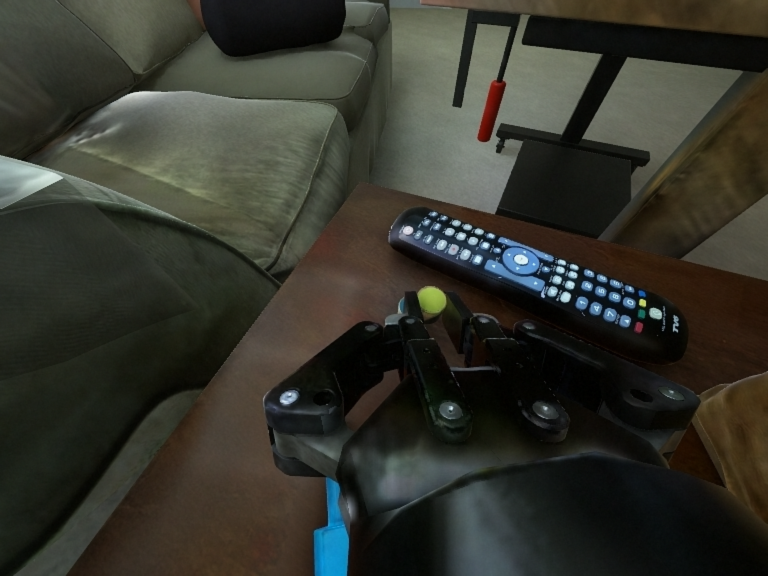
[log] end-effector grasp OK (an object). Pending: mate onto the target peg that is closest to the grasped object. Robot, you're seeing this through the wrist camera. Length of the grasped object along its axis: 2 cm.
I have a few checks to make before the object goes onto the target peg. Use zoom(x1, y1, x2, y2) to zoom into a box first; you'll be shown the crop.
zoom(380, 270, 490, 380)
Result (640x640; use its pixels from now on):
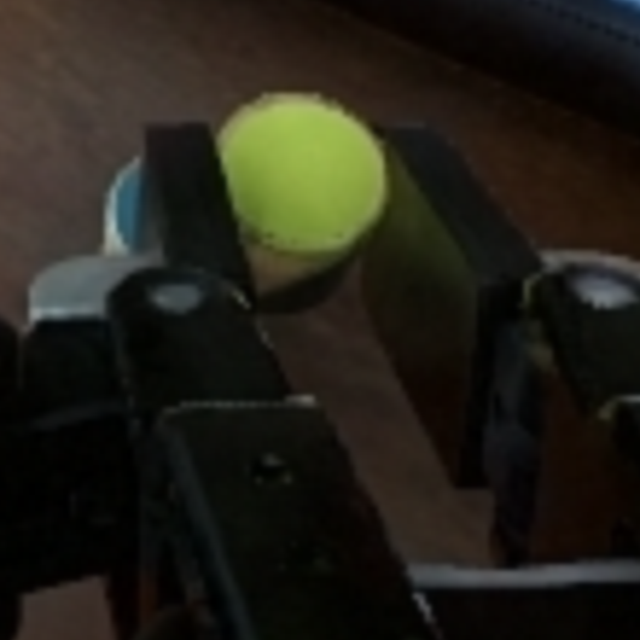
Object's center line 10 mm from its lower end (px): (286,205)
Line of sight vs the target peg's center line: 32°
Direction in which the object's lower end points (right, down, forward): [-0.02, 0.45, 0.89]
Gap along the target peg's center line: 2.5 mm
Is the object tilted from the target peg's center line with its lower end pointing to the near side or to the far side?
Far side
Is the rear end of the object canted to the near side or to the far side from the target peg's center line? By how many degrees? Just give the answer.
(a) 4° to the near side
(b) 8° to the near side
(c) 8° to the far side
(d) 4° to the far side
b
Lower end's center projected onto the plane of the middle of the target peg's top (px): (269,251)
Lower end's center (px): (272,240)
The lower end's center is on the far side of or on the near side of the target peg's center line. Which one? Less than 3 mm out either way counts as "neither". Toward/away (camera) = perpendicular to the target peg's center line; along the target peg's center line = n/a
Near side
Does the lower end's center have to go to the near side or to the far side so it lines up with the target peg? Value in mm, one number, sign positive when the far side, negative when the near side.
3.6
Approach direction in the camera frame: [0.00, 0.57, 0.82]
